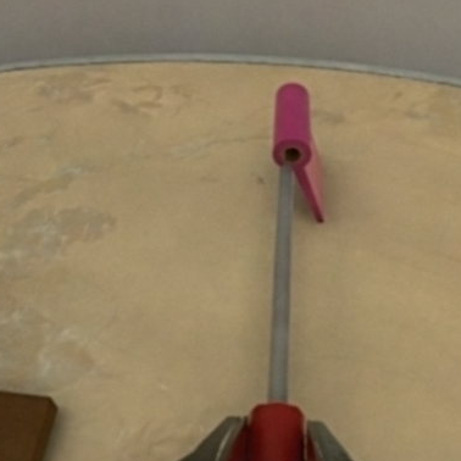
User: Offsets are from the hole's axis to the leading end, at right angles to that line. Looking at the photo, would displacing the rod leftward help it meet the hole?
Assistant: No
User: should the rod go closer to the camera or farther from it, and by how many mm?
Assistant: closer to the camera, 4.0 mm
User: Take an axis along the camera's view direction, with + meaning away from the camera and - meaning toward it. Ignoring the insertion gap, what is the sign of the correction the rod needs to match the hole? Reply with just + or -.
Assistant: -
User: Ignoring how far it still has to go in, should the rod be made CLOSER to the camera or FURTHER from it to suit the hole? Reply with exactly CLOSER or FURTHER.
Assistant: CLOSER
